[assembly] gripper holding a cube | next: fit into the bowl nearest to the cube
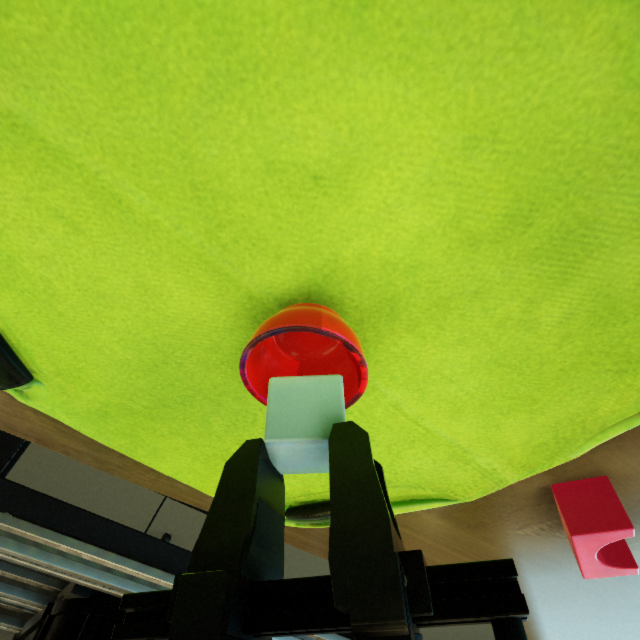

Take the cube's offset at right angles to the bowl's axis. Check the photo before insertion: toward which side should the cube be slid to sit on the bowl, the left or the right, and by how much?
The left, 2 mm

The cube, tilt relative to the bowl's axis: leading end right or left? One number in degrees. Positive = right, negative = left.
-6

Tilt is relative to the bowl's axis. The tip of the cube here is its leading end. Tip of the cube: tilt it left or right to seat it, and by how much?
Right by 6°

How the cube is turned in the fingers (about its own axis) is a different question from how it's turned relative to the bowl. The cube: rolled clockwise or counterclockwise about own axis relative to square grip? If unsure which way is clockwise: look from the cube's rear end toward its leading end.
clockwise

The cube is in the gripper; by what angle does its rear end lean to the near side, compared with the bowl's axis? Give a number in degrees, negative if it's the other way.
-7

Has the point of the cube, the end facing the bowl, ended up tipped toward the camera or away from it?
Toward the camera

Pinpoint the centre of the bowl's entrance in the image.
[303, 376]

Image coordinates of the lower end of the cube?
[307, 394]

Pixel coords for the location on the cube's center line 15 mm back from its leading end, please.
[307, 433]

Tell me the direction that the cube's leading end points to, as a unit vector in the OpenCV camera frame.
[-0.02, -0.72, 0.69]

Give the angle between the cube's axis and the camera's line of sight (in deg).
56°

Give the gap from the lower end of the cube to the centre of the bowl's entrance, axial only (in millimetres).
8 mm

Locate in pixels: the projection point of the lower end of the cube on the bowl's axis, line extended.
[300, 393]

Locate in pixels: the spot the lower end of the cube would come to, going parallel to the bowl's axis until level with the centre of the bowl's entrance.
[309, 378]

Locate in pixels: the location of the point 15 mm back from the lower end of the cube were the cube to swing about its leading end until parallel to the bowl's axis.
[303, 429]
